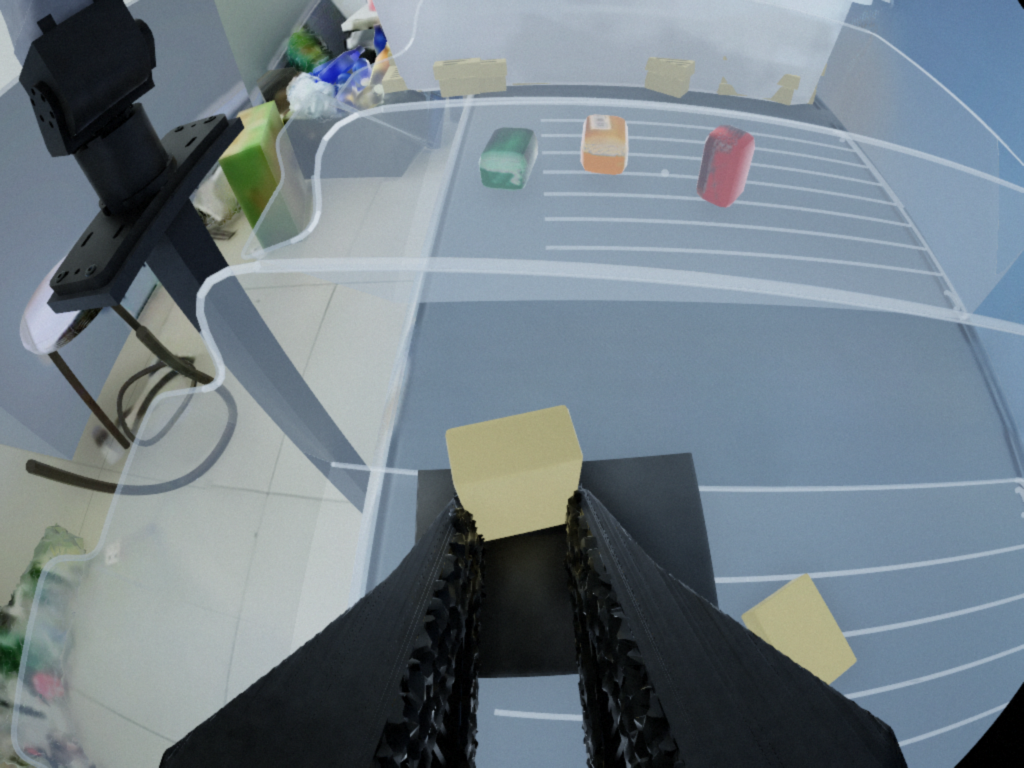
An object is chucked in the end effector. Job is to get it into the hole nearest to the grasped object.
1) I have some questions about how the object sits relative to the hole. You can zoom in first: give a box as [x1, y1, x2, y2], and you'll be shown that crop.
[410, 410, 610, 610]
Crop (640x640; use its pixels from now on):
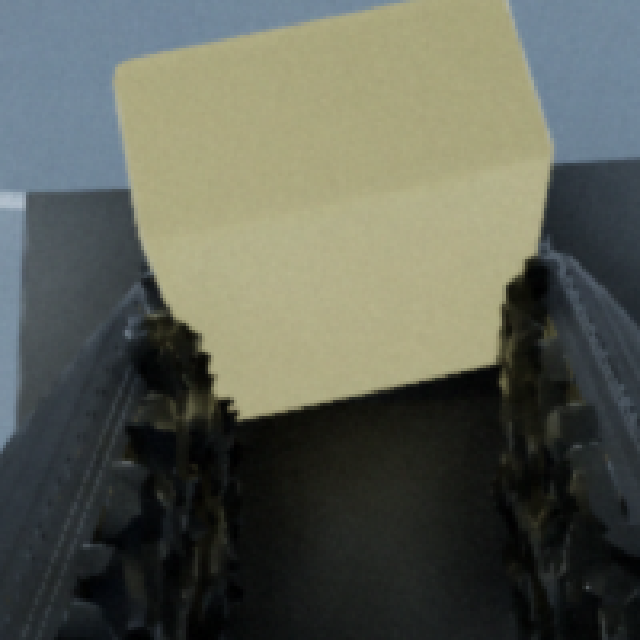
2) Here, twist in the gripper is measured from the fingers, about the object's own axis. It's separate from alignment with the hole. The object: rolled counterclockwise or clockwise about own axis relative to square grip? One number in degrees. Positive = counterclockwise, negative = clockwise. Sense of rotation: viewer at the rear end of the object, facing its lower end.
11
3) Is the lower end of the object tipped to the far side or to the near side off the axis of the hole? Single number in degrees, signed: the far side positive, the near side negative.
-1
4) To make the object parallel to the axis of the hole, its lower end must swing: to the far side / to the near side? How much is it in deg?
1° to the far side
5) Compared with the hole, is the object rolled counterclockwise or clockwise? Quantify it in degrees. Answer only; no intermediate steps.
10° counterclockwise
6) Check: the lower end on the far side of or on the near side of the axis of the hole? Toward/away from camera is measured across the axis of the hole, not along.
near side
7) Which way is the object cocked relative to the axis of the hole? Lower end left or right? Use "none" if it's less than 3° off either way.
none
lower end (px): (351, 322)
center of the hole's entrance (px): (363, 316)
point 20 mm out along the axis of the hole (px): (347, 207)
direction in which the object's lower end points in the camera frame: [0.05, 0.56, 0.83]
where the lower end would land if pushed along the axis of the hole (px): (355, 343)
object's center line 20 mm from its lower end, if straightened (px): (332, 208)
